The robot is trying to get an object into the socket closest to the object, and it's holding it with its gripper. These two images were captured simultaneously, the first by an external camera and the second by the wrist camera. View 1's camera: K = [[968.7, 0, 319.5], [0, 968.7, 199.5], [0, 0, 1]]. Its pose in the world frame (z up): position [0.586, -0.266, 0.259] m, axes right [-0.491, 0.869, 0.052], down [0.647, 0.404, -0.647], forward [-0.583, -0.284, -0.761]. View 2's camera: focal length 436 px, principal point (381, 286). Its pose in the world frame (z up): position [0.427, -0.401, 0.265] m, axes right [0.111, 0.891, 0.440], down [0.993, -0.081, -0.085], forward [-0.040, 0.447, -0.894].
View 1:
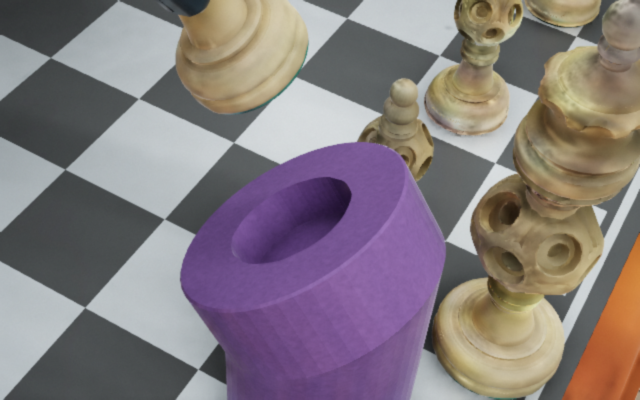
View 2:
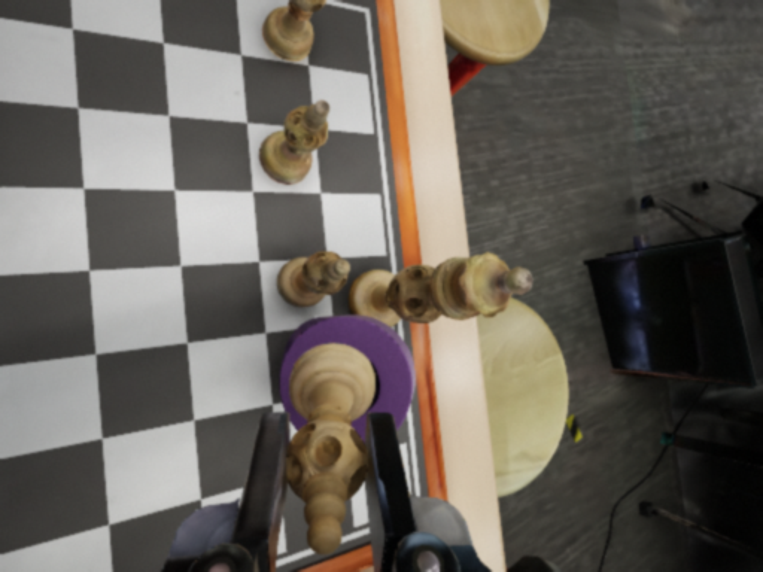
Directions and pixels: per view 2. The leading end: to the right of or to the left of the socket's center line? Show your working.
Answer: Leading end at (333, 377), socket at (344, 385)
Gap along the axis ≈ 36.9 mm
Pushed straight in, it lands at (354, 362)
Its miss has a component of 10.0 px to the right
Scale that way ≈ 2.24 px/mm
Offset = 10.0 / 2.24 = 4.5 mm
Answer: right

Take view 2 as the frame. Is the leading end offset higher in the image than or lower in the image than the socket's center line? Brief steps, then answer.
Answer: Leading end at (333, 377), socket at (344, 385)
Gap along the axis ≈ 36.9 mm
Pushed straight in, it lands at (354, 362)
Its miss has a component of 23.3 px toward the top of the picture
Scale that way ≈ 2.3 px/mm
Offset = 23.3 / 2.3 = 10.1 mm
Answer: higher

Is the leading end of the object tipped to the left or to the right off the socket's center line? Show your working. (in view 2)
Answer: Leading end at (333, 377)
50 mm back along its center line: (325, 482)
If it were straight, that would be at (281, 415)
The difference has a component of 39.5 px to the right
At about 4.0 px/mm, that's 39.5 / 4.0 = 9.9 mm
Its back end leans asin(9.9 / 50) = 11° that way, so its leading end points to the left
Answer: left

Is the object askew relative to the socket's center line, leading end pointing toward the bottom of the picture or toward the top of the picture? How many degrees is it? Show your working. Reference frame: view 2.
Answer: Leading end at (333, 377)
50 mm back along its center line: (325, 482)
If it were straight, that would be at (281, 415)
The difference has a component of 70.2 px toward the bottom of the picture
At about 4.17 px/mm, that's 70.2 / 4.17 = 16.8 mm
Its back end leans asin(16.8 / 50) = 20° that way, so its leading end points toward the top of the picture
Answer: 20° up
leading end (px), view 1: (252, 62)
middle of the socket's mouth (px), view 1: (290, 219)
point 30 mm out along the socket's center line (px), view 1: (226, 116)
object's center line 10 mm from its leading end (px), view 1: (227, 34)
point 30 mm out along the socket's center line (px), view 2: (325, 401)
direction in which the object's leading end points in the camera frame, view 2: [-0.07, -0.31, 0.95]
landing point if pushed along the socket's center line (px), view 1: (327, 192)
